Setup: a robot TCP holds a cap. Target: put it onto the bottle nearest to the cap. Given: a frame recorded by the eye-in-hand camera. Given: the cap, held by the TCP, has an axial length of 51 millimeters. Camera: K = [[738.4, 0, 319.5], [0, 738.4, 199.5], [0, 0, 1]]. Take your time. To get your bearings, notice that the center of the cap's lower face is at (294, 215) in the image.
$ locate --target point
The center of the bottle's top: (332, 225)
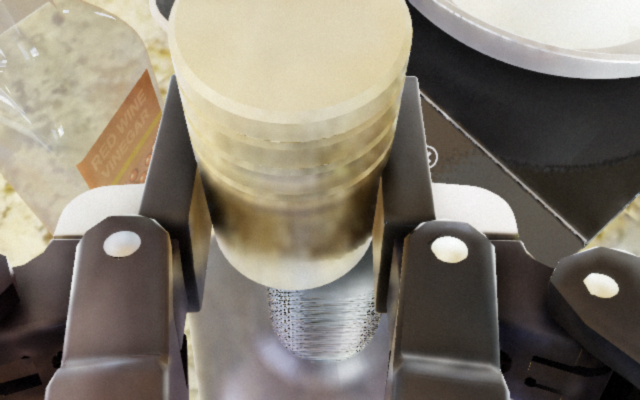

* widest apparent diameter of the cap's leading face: 162 px
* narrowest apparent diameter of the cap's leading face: 141 px
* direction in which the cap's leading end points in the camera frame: [-0.02, 0.50, 0.86]
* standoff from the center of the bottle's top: 4.1 mm
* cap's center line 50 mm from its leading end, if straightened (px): (289, 56)
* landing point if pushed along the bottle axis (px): (294, 224)
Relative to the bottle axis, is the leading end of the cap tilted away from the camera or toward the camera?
toward
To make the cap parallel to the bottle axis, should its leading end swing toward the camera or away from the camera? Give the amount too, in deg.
away, 5.7°
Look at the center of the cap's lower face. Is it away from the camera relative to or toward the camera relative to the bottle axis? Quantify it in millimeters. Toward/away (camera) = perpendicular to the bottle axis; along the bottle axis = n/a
0.0 mm
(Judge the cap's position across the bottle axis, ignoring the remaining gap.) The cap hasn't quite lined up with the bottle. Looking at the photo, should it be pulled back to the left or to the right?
It should be pulled back to the right.
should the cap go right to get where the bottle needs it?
yes
